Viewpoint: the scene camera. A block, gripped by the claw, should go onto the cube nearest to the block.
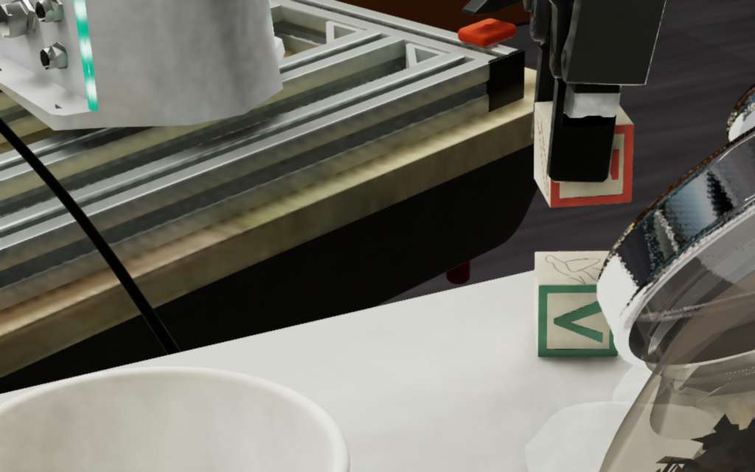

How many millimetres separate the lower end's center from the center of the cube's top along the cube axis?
31.4 mm
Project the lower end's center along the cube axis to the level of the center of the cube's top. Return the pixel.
(580, 269)
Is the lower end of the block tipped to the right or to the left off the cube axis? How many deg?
0°
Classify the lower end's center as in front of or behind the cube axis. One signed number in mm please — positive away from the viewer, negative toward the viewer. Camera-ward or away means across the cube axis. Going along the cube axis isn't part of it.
-1.7
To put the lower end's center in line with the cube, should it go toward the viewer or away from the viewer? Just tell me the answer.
Away
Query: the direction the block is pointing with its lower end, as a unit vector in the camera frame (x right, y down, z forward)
[0.02, 0.92, 0.38]
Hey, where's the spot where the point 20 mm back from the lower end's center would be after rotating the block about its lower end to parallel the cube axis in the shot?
(582, 138)
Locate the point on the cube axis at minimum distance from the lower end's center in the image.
(577, 188)
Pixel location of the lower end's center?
(581, 190)
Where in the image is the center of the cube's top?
(576, 267)
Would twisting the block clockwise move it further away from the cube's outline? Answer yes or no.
No
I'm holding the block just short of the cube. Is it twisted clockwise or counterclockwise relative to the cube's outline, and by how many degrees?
Counterclockwise, 9 degrees.
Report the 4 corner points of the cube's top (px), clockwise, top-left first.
(534, 250), (613, 250), (620, 284), (537, 285)
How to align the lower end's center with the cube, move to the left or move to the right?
Left
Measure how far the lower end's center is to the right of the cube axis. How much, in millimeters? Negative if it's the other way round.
+1.4
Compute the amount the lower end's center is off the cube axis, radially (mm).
2.2 mm
